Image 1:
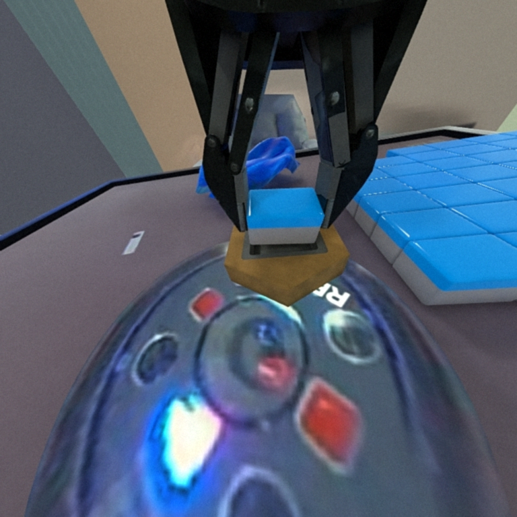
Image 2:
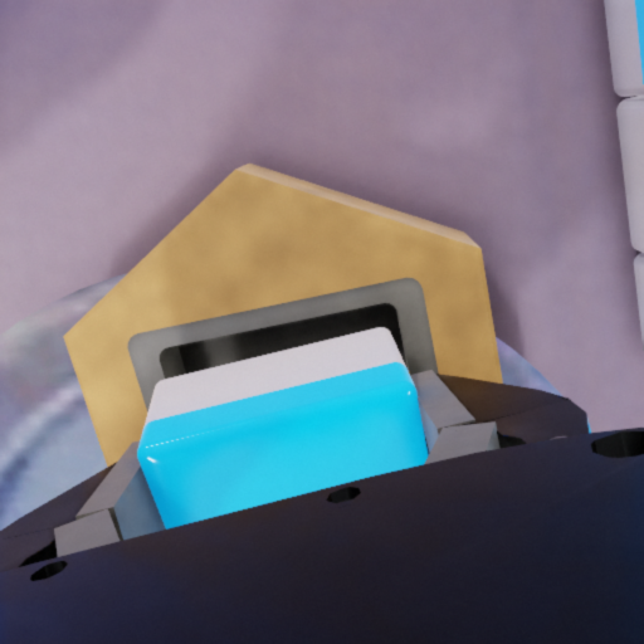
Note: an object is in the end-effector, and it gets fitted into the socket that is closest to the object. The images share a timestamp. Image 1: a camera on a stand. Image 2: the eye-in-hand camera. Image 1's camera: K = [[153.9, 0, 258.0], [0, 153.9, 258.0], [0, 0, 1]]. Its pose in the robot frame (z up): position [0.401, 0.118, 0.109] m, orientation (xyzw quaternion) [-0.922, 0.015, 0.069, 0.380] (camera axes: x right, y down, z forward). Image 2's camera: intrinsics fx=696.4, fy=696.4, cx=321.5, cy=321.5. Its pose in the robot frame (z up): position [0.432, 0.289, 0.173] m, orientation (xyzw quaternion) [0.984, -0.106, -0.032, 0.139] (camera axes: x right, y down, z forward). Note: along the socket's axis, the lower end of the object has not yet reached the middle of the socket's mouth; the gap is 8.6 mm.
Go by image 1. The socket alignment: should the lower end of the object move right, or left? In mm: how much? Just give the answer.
right, 0.2 mm
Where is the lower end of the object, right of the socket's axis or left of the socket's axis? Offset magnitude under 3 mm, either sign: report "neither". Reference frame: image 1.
neither
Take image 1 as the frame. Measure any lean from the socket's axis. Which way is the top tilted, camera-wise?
Toward the camera.
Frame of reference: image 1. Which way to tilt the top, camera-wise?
Away from the camera.
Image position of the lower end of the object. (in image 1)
[280, 229]
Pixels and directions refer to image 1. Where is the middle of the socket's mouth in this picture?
[281, 237]
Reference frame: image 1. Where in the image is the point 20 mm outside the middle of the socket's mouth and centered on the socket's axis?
[280, 217]
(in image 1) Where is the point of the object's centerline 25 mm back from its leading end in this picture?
[282, 203]
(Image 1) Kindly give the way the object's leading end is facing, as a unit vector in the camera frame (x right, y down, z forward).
[0.05, 0.60, 0.80]
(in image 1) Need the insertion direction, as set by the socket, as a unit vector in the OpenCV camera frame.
[0.14, 0.70, 0.70]
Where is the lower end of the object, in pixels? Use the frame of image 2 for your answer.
[290, 423]
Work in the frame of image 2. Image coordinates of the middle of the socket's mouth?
[294, 407]
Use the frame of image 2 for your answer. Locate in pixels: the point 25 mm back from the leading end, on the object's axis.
[297, 492]
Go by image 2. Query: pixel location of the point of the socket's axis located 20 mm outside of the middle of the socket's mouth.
[287, 446]
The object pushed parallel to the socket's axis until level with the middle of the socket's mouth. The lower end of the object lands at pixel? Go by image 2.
[293, 407]
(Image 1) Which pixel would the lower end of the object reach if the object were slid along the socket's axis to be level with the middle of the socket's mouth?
[280, 237]
